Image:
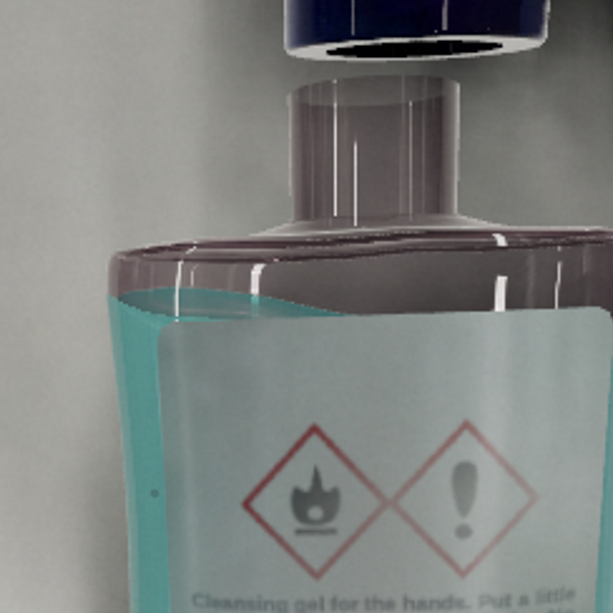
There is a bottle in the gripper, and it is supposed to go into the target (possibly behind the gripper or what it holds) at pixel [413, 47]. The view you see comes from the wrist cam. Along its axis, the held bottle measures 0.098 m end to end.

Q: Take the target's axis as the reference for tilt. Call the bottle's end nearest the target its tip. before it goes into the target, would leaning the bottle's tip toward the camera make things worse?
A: no
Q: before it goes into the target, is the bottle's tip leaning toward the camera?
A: no
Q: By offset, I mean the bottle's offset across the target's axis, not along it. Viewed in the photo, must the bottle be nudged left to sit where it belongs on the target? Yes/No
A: No
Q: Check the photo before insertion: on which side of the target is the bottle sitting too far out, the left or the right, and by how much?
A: The left, 3.5 mm
